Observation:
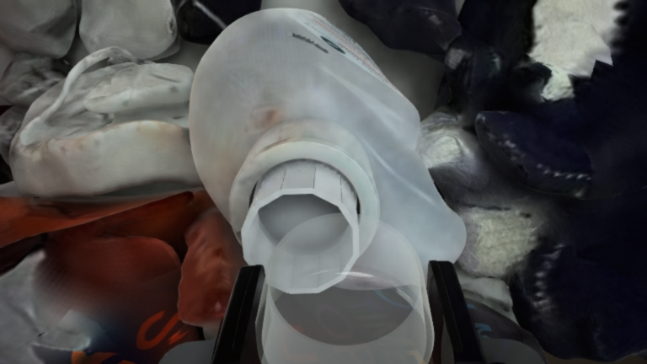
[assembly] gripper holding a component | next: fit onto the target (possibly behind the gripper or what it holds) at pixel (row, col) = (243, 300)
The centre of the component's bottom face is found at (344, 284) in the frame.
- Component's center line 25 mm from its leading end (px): (344, 343)
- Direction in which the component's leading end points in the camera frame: [0.04, -0.38, 0.93]
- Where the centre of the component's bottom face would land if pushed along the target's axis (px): (342, 248)
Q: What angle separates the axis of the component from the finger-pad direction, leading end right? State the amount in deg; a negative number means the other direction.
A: 0
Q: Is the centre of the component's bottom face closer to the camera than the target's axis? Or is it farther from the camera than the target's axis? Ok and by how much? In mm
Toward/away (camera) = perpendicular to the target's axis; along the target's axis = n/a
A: Farther, 1 mm
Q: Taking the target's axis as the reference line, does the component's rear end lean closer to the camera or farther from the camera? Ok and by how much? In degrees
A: Farther, 2°
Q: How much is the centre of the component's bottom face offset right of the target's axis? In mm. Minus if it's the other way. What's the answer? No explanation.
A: 14
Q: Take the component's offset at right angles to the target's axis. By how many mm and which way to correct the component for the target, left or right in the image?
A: 14 mm left
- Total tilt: 3°
